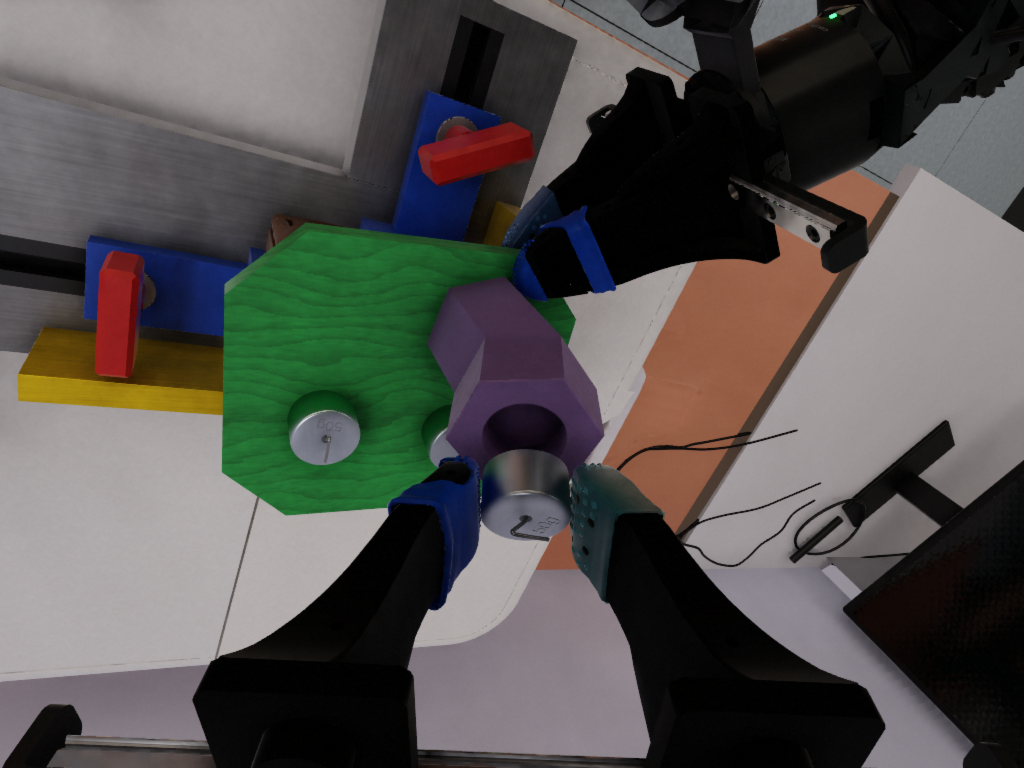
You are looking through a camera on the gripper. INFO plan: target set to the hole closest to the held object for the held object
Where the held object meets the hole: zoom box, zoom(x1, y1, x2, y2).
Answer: zoom(400, 320, 650, 570)
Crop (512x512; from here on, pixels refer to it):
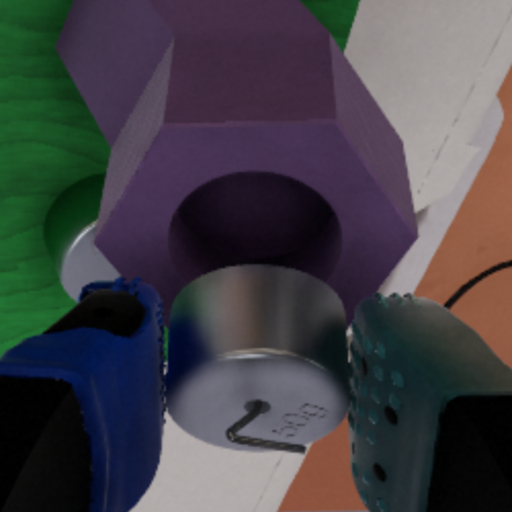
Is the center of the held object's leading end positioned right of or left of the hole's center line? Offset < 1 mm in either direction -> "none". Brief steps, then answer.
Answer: Leading end at (257, 314), hole at (254, 242)
Gap along the axis ≈ 10.4 mm
Pushed straight in, it lands at (258, 267)
Its miss has a component of 3.7 px right
Scale that way ≈ 6.84 px/mm
Offset = 3.7 / 6.84 = 0.5 mm
Answer: none
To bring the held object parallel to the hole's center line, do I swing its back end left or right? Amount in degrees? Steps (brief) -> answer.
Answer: Leading end at (257, 314)
20 mm back along its center line: (257, 442)
If it were straight, that would be at (256, 420)
The difference has a component of 0.7 px right
At about 7.83 px/mm, that's 0.7 / 7.83 = 0.1 mm
Its back end leans asin(0.1 / 20) = 0° that way
Answer: 0°
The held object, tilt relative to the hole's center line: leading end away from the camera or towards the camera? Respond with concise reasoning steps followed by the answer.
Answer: Leading end at (257, 314)
20 mm back along its center line: (257, 442)
If it were straight, that would be at (256, 420)
The difference has a component of 25.5 px away from the camera
At about 5.53 px/mm, that's 25.5 / 5.53 = 4.6 mm
Its back end leans asin(4.6 / 20) = 13° that way, so its leading end points towards the camera
Answer: Towards
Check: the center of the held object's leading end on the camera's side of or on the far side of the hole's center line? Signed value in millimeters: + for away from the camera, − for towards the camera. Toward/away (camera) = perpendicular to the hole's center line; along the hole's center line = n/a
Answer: 4.6
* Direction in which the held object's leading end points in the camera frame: [0.02, -0.72, 0.69]
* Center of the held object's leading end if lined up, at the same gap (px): (254, 289)
